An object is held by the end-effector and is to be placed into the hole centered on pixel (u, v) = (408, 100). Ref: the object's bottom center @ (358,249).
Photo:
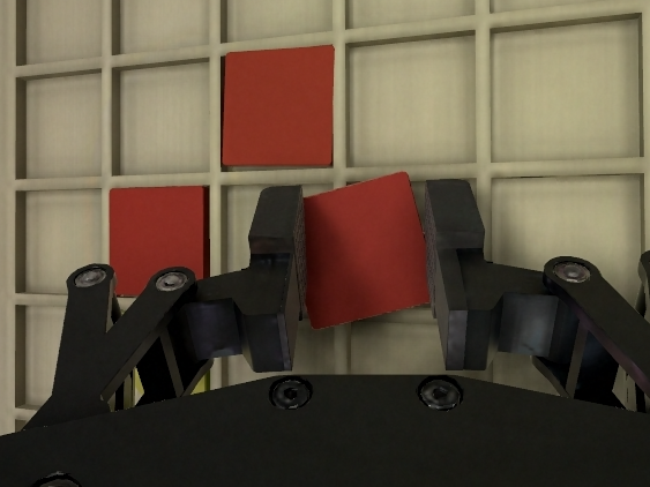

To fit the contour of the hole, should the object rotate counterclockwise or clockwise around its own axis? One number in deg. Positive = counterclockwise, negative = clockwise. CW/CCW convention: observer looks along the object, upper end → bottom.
-14
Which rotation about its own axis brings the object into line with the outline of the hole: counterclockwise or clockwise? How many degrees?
clockwise, 14 degrees
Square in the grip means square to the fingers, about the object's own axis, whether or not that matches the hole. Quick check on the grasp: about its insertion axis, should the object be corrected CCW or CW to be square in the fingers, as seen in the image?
CW
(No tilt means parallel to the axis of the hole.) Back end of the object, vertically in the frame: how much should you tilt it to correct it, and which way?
7°, up
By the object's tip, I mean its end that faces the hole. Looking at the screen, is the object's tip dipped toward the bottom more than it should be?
No
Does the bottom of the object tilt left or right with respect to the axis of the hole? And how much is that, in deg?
left, 12 degrees
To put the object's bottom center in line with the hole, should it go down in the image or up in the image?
up
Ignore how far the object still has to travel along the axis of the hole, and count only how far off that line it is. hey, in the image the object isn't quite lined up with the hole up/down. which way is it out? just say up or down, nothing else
down
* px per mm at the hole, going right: 4.9
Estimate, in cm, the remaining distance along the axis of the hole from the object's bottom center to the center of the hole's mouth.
Hard to tell when looking along the axis: probably 0 to 1.1 cm. A side view would help.
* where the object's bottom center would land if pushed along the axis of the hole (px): (365,248)
